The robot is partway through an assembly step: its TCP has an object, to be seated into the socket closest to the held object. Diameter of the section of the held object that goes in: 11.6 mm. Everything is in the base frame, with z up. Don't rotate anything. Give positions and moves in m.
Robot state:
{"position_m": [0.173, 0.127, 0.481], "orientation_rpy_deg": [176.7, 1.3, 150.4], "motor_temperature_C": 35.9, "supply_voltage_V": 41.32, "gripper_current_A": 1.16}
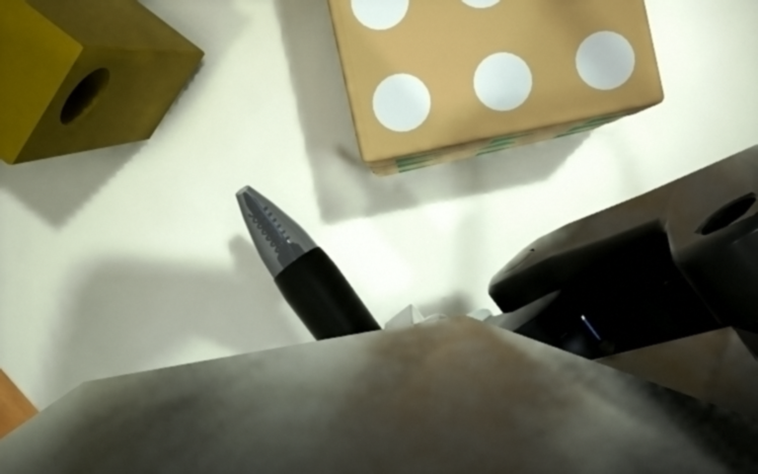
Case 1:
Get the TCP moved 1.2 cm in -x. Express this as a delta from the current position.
[-0.012, 0.000, 0.000]
